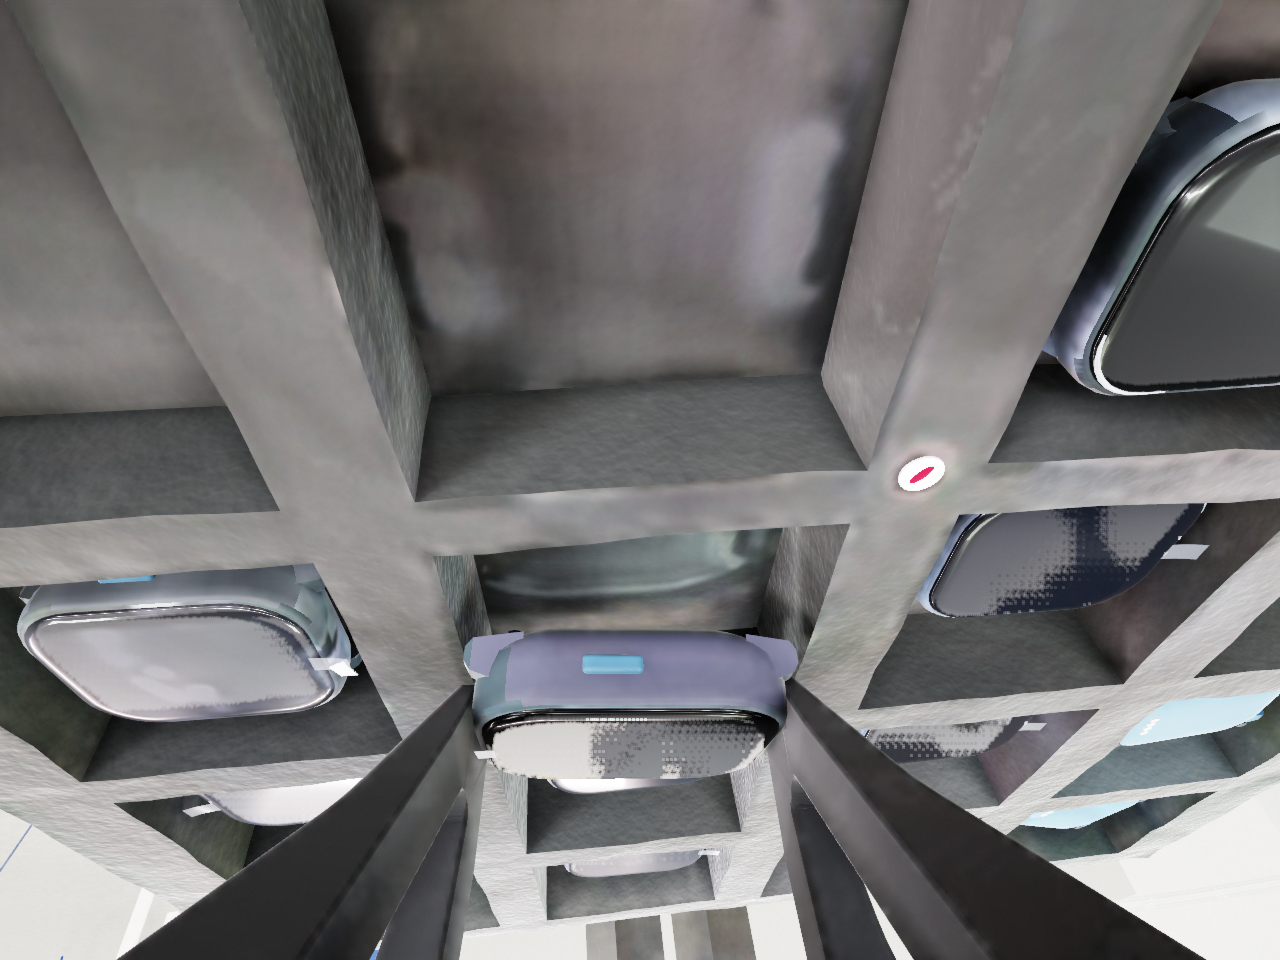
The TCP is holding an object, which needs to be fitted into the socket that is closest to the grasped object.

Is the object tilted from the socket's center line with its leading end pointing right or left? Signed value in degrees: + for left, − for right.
-5
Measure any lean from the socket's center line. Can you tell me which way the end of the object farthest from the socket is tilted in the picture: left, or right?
Left
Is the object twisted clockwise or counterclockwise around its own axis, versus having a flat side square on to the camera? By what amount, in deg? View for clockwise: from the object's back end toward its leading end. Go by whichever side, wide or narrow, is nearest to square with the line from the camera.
Clockwise, 5 degrees
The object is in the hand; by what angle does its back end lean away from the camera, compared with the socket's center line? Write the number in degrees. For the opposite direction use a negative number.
8
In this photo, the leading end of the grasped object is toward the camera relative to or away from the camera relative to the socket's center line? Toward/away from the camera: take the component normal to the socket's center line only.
Toward
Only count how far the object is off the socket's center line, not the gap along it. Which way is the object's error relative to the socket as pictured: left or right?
Left
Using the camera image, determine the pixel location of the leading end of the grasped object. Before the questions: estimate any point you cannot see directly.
[626, 661]
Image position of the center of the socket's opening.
[641, 650]
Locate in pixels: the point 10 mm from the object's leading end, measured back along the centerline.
[628, 724]
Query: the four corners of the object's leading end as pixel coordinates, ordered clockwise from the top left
[499, 618], [766, 622], [725, 695], [512, 694]
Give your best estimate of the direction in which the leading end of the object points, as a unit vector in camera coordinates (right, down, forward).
[-0.03, -0.81, 0.59]
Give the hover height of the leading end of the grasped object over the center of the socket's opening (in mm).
2.7 mm
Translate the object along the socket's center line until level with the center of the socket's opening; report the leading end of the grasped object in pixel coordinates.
[625, 647]
